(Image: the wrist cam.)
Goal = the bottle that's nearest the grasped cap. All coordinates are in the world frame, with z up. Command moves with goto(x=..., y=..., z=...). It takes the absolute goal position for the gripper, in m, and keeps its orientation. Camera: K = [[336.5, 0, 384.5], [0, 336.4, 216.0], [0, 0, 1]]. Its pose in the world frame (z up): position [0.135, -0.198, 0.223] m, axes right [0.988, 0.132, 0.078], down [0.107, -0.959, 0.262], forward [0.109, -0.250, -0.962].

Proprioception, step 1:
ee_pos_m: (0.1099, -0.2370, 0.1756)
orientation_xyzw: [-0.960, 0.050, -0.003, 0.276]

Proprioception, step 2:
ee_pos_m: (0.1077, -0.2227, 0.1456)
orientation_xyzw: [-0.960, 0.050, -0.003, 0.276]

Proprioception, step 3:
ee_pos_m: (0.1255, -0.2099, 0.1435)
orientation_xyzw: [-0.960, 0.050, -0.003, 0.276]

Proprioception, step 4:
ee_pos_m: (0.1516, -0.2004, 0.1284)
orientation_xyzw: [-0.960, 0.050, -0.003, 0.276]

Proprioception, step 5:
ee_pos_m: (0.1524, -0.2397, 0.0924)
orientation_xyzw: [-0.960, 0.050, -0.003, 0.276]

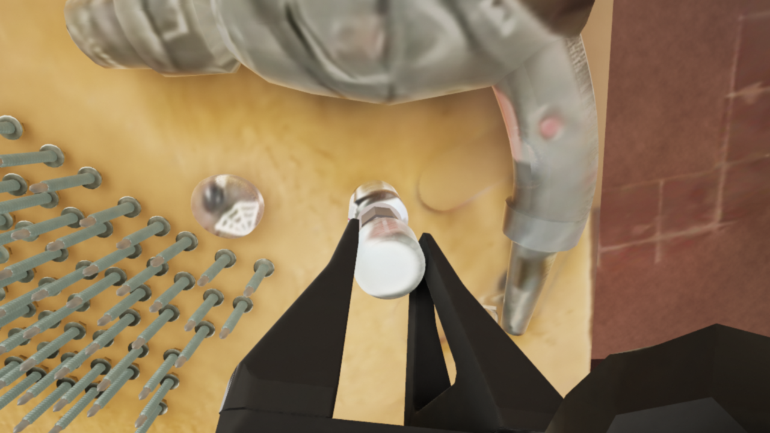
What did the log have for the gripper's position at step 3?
(0.1255, -0.2099, 0.1435)
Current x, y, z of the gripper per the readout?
(0.1524, -0.2397, 0.0924)
